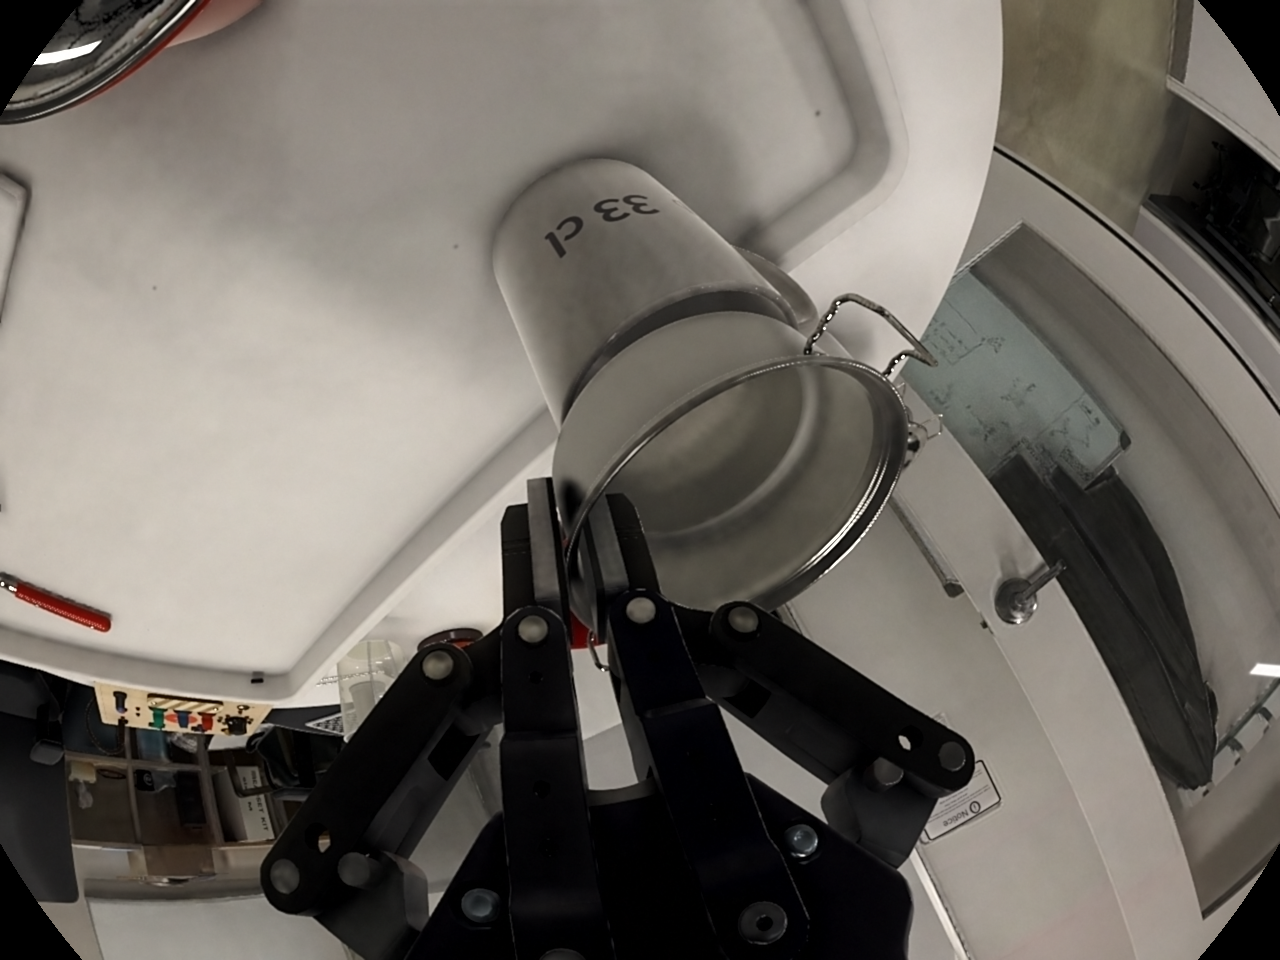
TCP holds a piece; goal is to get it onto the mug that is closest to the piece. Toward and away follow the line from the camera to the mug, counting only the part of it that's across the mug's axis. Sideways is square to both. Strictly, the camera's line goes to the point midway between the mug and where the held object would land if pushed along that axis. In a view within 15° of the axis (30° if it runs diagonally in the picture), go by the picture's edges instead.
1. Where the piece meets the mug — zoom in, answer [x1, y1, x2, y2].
[390, 60, 890, 560]
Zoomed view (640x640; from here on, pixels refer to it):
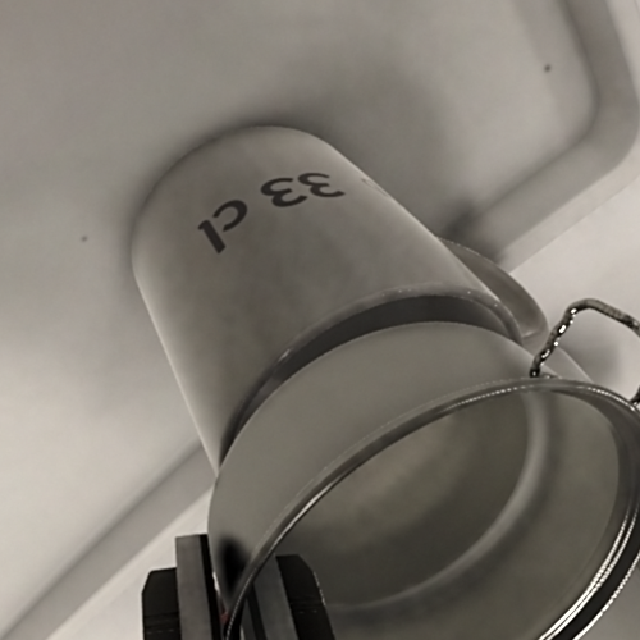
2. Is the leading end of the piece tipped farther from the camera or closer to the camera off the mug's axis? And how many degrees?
farther, 12 degrees
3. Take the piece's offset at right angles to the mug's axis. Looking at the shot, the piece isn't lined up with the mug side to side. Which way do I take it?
Right
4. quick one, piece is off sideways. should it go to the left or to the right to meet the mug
to the right
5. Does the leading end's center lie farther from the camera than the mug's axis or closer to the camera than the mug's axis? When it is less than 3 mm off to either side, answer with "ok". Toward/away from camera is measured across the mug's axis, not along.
farther
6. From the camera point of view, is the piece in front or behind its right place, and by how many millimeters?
Behind, 5 mm
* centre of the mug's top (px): (384, 430)
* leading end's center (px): (389, 489)
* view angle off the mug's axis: 54 degrees
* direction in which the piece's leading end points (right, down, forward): [-0.35, -0.65, 0.68]
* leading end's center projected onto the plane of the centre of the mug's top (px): (368, 455)
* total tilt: 12 degrees
